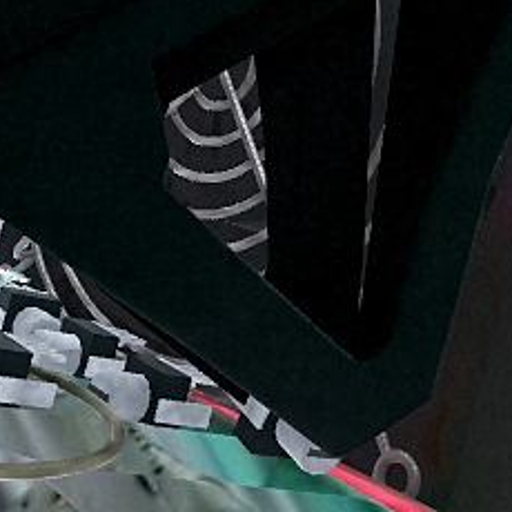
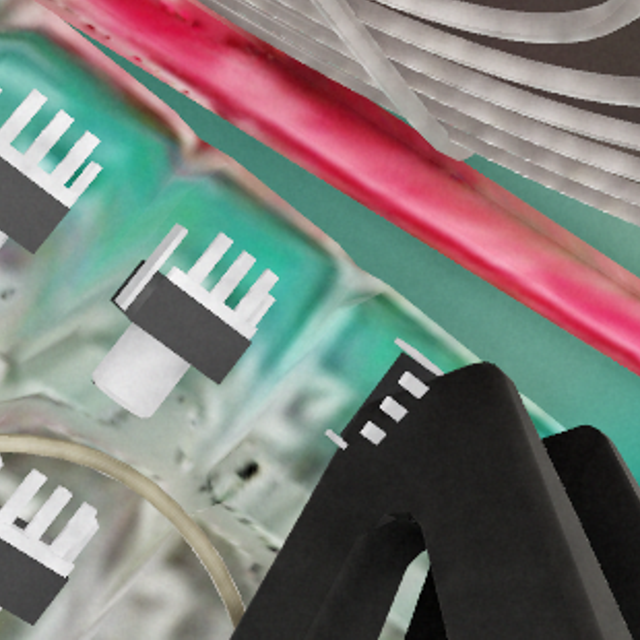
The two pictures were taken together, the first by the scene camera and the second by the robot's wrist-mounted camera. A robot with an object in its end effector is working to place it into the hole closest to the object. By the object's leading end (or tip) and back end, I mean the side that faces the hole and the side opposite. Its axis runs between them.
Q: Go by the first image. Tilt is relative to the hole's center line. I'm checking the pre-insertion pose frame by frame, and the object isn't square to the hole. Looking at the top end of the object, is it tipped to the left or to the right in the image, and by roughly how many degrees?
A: To the right, about 9°
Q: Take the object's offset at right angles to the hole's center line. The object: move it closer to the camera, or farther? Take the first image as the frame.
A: Closer
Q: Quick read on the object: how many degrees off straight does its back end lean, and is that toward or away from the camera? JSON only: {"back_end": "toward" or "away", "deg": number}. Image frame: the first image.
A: {"back_end": "toward", "deg": 12}
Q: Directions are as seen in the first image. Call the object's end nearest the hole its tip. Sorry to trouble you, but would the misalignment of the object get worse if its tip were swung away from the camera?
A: Yes
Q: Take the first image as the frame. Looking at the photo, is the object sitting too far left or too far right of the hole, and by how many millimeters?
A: Too far right, 2.4 mm
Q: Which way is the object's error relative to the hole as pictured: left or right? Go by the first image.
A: Right
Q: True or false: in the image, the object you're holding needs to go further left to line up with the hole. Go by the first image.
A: True
